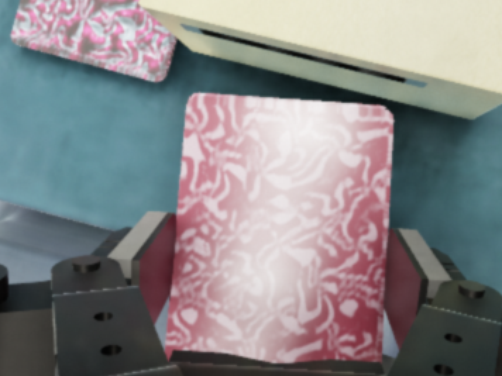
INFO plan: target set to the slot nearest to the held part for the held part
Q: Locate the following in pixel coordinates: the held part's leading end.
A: (290, 97)
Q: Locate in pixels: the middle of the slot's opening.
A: (301, 55)
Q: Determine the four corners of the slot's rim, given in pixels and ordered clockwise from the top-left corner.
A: (197, 27), (407, 78), (404, 83), (203, 34)
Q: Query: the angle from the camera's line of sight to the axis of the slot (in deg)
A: 78°
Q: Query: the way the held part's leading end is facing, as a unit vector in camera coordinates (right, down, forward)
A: [0.06, -0.99, 0.10]
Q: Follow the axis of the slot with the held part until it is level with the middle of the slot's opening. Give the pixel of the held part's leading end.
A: (302, 54)
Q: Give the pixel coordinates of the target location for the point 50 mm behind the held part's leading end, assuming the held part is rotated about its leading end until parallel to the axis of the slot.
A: (246, 268)
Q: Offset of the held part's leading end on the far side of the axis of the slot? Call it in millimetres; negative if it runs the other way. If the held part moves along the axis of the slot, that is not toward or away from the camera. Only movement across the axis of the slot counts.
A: -2
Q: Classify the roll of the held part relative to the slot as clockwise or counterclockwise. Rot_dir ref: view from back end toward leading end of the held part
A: Clockwise
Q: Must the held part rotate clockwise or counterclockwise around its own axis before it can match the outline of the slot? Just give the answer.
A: Counterclockwise
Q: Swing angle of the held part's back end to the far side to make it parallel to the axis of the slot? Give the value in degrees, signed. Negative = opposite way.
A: 7
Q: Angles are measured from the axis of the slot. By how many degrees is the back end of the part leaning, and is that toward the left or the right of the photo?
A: 10°, toward the right.
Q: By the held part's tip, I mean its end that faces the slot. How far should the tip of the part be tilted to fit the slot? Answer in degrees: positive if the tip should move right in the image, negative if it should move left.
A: +10°
